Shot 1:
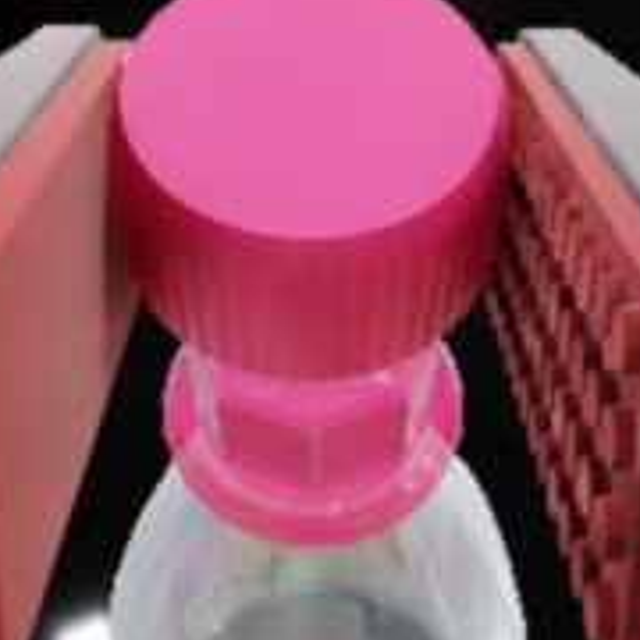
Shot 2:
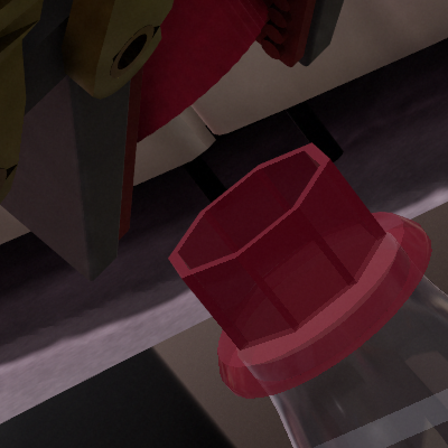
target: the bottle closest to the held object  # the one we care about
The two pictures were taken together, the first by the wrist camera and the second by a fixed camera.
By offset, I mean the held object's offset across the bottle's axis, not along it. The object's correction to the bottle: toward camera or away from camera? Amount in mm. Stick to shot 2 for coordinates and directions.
Away from camera, 3.3 mm.

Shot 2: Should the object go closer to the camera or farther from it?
Farther

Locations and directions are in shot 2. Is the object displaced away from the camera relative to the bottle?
No

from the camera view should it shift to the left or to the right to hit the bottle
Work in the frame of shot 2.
to the left

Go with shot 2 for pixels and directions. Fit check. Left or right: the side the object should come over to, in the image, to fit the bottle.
Left

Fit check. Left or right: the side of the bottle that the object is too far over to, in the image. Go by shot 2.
Right
